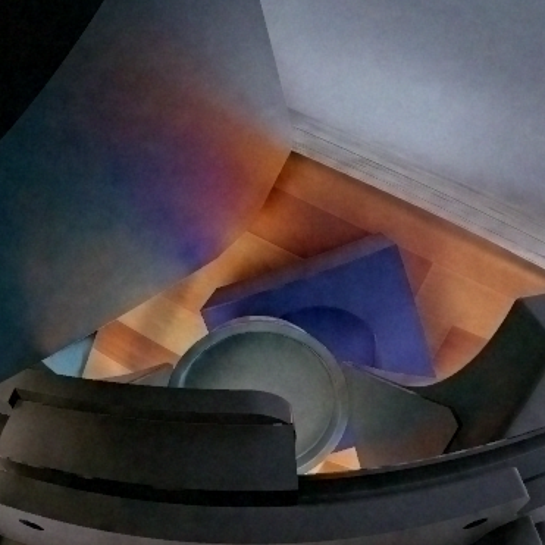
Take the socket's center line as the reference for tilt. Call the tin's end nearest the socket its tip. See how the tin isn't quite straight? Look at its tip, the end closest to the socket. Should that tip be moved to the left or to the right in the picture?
Right

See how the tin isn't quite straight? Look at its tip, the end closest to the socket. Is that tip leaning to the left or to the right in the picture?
Left

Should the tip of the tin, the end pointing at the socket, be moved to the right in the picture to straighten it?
Yes

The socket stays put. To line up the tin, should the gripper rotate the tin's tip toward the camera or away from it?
Rotate the tip 13° toward the camera.

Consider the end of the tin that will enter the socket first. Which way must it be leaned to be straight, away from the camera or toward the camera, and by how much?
Toward the camera, 13°

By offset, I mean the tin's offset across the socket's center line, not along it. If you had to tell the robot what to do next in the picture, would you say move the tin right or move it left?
I'd say move it right.

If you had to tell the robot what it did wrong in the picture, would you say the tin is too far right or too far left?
I'd say it's too far left.

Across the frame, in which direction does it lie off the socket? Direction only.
left

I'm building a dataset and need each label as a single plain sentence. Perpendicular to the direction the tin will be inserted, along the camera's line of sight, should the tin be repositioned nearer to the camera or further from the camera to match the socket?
It should be repositioned further from the camera.
